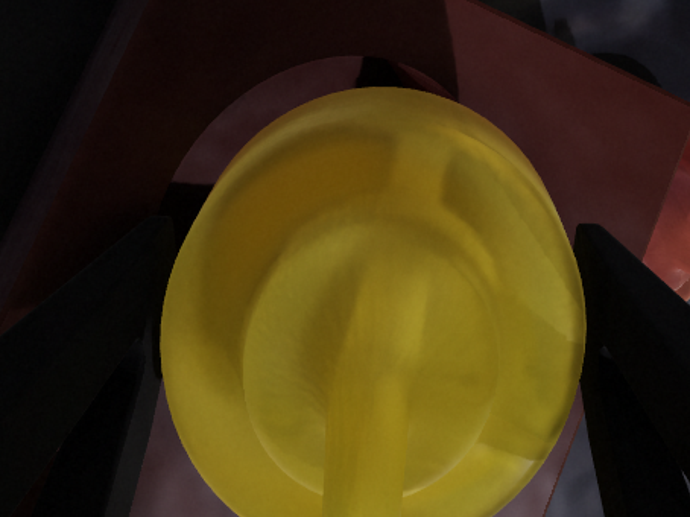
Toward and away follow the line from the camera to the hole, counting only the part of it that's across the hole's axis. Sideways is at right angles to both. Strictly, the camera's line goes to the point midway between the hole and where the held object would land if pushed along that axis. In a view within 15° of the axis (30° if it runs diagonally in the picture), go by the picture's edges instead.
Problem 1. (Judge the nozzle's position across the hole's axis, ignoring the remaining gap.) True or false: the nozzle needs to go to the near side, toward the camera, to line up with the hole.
True
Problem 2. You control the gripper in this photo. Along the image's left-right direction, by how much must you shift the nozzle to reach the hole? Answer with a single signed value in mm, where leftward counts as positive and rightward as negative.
+1.6 mm
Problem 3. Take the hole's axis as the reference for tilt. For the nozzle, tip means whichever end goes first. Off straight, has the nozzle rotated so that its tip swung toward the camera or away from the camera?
Away from the camera
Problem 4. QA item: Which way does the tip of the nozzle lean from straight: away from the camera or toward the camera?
The tip leans 14° away from the camera.
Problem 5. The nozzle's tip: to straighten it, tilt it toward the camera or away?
Toward, by 14°.
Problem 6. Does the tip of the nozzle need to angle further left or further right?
Further left
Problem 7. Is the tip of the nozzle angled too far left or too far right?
Too far right
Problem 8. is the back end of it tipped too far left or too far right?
left
